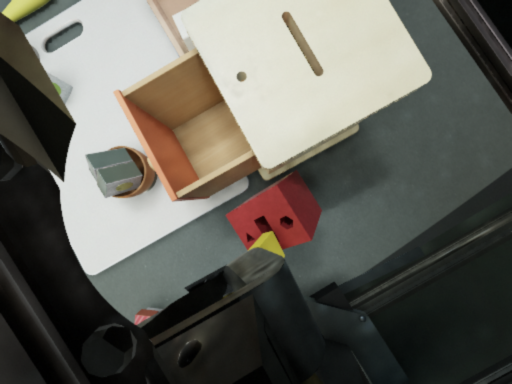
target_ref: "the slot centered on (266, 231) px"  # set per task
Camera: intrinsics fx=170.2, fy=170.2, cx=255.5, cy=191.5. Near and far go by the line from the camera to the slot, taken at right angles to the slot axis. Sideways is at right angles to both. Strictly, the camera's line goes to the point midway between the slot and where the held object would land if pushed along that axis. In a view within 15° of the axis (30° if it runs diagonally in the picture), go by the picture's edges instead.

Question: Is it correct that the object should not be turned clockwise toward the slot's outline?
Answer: Yes
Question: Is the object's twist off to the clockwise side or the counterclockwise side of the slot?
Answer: clockwise
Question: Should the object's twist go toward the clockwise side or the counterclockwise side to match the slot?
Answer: counterclockwise
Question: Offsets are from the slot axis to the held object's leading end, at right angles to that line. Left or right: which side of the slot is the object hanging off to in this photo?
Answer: right
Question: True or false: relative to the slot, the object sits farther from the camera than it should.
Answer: True
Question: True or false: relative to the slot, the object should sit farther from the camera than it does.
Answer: False
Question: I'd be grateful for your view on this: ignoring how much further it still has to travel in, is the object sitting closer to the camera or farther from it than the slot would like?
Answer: farther
